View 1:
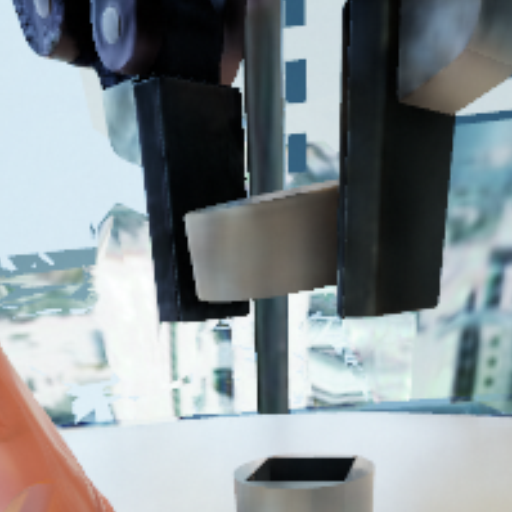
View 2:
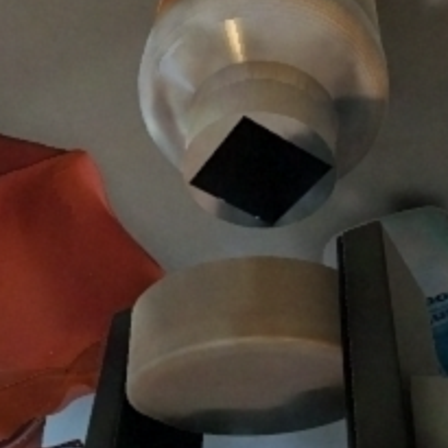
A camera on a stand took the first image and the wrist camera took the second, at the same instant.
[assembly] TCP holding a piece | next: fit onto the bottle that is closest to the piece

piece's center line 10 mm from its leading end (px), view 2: (256,379)
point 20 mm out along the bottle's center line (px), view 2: (255,250)
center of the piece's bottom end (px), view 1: (300,276)
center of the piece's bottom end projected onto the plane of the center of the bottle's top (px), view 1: (303,469)
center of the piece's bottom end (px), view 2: (253,322)
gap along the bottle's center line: 36 mm
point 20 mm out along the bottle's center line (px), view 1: (301,367)
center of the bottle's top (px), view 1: (303,468)
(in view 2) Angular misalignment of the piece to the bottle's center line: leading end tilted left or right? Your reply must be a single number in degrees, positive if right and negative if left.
-5
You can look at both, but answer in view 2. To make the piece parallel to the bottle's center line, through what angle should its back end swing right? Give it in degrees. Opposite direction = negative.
-5
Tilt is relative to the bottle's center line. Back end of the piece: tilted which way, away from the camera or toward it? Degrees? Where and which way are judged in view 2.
Away from the camera, 7°
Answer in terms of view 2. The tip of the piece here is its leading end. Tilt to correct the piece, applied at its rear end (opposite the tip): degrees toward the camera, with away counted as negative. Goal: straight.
7°
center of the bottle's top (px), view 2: (259,175)
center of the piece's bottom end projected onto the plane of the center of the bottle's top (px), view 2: (261,175)
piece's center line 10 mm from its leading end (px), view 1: (294,211)
